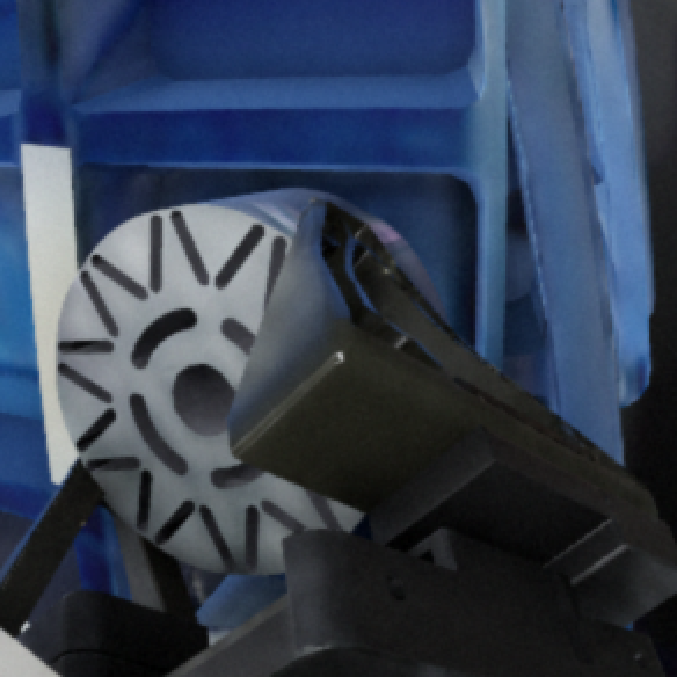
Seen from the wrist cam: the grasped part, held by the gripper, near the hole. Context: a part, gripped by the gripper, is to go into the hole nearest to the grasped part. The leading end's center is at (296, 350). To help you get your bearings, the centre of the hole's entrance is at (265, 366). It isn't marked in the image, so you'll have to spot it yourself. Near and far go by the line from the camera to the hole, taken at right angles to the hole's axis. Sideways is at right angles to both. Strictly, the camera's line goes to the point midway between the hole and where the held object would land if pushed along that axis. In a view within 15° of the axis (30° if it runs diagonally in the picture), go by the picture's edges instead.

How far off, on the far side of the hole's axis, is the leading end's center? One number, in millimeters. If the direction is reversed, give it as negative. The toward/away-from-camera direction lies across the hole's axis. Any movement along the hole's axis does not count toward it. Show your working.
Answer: Leading end at (296, 350), hole at (265, 366)
Gap along the axis ≈ 7.9 mm
Pushed straight in, it lands at (308, 339)
Its miss has a component of 49.4 px nearer to the camera
Scale that way ≈ 3.58 px/mm
Offset = 49.4 / 3.58 = 13.8 mm
=> -13.8
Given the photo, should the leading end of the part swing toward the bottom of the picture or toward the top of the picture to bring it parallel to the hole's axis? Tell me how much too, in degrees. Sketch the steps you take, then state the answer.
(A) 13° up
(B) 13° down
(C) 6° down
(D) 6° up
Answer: Leading end at (296, 350)
30 mm back along its center line: (231, 385)
If it were straight, that would be at (240, 398)
The difference has a component of 16.2 px toward the top of the picture
At about 4.98 px/mm, that's 16.2 / 4.98 = 3.3 mm
Its tail end leans asin(3.3 / 30) = 6° that way, so its leading end points toward the bottom of the picture
=> D
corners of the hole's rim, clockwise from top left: (67, 161), (489, 166), (475, 571), (104, 504)
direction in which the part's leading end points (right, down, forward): [0.45, -0.13, 0.89]
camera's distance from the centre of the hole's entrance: 21.5 cm
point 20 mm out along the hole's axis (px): (230, 395)
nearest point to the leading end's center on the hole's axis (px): (252, 377)
